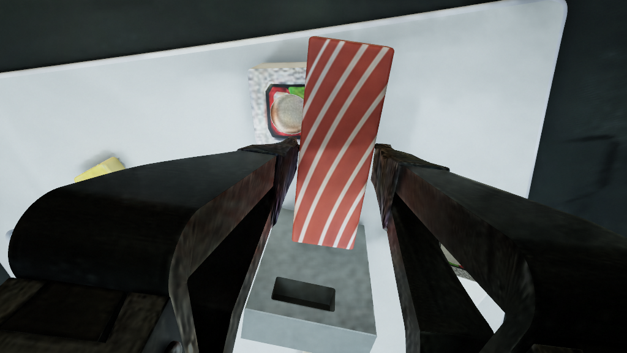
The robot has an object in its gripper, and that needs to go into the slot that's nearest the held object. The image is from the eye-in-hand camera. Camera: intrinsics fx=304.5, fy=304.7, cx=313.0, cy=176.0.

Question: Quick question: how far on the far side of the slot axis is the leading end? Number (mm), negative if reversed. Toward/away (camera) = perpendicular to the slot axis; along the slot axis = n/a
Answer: 8
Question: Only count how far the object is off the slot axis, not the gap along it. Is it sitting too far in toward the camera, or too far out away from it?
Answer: Too far out away from it
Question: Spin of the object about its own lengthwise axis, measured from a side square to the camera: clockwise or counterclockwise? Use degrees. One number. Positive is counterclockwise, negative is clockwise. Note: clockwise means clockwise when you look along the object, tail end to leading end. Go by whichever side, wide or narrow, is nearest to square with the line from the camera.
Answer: 2
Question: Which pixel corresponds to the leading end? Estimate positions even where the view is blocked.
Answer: [322, 238]
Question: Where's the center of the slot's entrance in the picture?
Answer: [304, 293]
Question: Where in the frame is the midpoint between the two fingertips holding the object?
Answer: [335, 151]
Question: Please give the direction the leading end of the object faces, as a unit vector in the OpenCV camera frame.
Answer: [-0.11, 0.89, 0.45]
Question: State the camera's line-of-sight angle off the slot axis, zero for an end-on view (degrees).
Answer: 42°
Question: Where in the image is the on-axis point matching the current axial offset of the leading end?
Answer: [315, 250]
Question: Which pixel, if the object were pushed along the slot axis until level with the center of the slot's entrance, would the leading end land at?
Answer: [311, 280]
